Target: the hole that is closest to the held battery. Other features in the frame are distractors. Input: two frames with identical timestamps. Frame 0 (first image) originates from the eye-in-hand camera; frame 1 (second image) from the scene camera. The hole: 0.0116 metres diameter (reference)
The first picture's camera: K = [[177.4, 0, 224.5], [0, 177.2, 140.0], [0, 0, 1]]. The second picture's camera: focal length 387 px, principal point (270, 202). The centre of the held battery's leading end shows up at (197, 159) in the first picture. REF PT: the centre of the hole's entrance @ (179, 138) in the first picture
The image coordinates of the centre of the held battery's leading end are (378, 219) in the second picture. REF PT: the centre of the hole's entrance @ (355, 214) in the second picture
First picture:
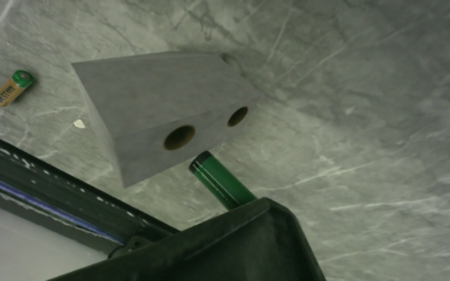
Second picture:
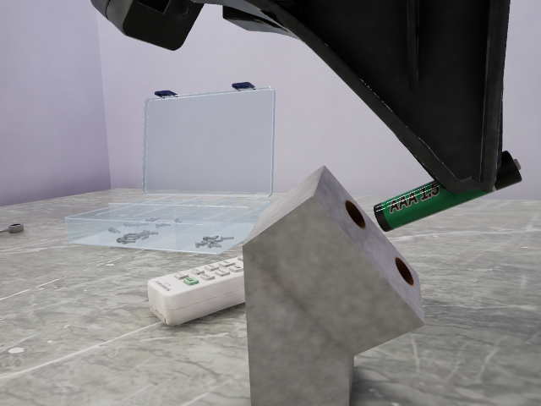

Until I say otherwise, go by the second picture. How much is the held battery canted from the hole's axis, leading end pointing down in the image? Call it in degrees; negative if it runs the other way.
-10
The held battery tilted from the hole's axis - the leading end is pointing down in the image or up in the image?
Up
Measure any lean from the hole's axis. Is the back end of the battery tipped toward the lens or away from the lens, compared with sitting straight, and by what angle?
Away from the lens, 2°
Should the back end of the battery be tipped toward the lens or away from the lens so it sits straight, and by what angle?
Toward the lens, 2°
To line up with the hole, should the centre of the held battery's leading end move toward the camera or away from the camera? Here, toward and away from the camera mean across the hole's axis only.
Away
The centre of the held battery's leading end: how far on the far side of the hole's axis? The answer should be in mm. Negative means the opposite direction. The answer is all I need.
-4
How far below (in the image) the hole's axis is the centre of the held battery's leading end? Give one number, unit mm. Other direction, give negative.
6
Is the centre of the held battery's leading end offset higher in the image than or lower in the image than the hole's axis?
Lower
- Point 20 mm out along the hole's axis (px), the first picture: (213, 183)
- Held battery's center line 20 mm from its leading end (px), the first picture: (237, 198)
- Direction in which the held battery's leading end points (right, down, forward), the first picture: [-0.72, -0.66, 0.22]
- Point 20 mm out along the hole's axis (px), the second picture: (402, 183)
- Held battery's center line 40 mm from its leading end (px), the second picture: (503, 169)
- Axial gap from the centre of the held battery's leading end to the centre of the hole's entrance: 8 mm
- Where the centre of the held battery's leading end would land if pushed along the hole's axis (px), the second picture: (361, 230)
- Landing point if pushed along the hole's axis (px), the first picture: (186, 144)
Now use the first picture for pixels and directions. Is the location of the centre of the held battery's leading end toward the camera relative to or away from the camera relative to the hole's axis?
Away
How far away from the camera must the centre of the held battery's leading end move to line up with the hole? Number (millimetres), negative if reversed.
-7
